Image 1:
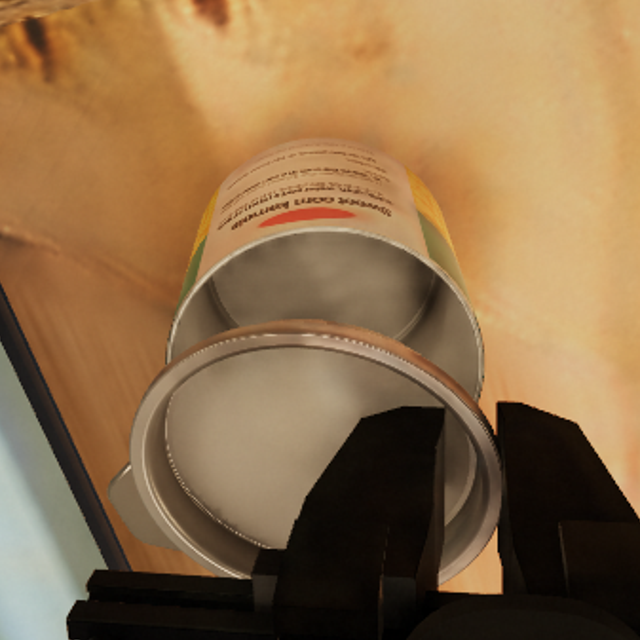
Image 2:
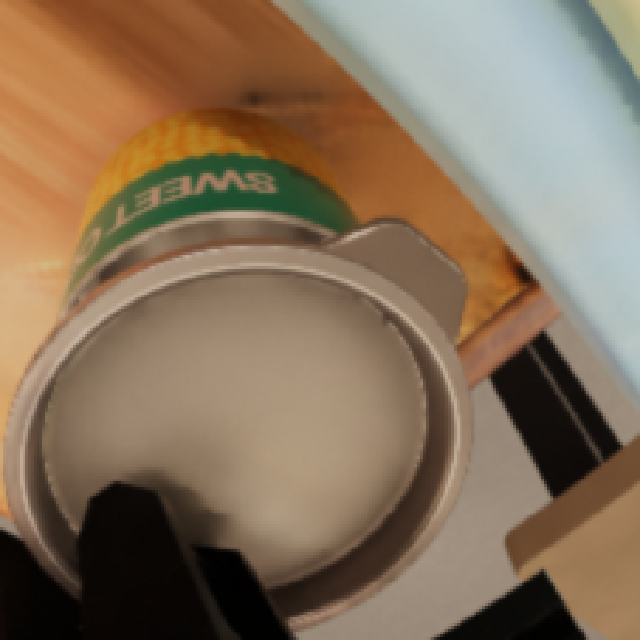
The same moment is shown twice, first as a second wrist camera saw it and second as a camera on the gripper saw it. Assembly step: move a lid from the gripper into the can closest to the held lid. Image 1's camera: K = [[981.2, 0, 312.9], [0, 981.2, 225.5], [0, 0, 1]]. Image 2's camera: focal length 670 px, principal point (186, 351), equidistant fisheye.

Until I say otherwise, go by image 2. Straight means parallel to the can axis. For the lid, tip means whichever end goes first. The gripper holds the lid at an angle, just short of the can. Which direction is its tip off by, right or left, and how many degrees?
Left, 4 degrees
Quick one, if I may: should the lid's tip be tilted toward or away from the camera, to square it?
Toward
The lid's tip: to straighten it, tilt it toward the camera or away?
Toward, by 11°.
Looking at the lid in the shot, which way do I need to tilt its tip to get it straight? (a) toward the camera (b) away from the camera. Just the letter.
a
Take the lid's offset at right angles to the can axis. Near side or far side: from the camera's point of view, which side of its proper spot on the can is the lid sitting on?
Near side
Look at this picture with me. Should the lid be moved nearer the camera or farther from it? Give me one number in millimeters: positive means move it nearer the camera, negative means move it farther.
-3.5 mm
